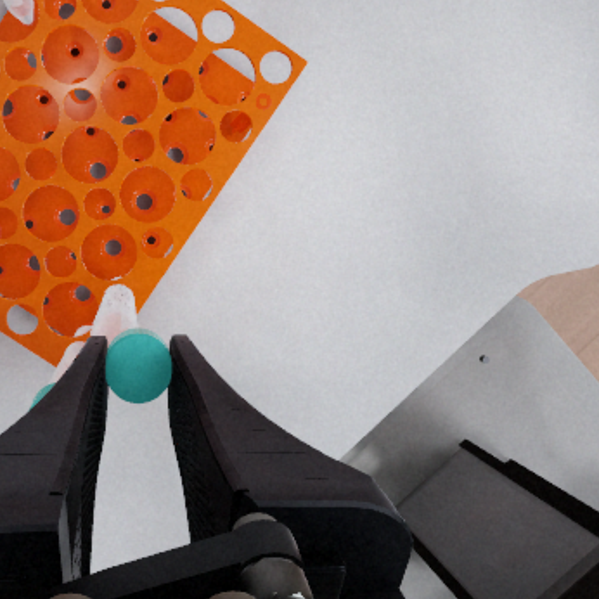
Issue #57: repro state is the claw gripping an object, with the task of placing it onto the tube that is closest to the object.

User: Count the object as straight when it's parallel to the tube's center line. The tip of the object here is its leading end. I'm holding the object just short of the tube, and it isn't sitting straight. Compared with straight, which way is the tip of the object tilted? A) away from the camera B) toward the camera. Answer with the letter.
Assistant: A
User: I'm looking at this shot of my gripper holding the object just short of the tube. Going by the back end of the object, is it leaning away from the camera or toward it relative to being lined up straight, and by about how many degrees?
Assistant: Toward the camera, 9°
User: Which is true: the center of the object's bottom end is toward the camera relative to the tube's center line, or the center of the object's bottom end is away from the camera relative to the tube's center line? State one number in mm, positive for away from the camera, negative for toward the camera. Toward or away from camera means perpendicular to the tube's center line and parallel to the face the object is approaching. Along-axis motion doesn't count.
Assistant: 5.0
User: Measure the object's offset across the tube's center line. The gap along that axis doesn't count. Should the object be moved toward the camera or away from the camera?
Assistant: toward the camera
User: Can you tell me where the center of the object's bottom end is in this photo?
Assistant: (137,361)
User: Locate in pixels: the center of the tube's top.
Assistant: (114,335)
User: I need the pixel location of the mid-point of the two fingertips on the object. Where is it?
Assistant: (137,357)
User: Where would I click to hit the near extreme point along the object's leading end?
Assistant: (139,327)
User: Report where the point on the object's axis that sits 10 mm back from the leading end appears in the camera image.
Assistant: (138,368)
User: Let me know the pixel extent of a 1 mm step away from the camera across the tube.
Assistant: 2.8
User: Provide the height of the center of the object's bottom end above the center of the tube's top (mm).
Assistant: 10.7 mm
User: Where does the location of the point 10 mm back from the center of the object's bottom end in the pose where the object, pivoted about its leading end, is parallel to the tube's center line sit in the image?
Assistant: (138,373)
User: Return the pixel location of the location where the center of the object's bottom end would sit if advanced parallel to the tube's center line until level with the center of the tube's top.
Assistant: (137,349)
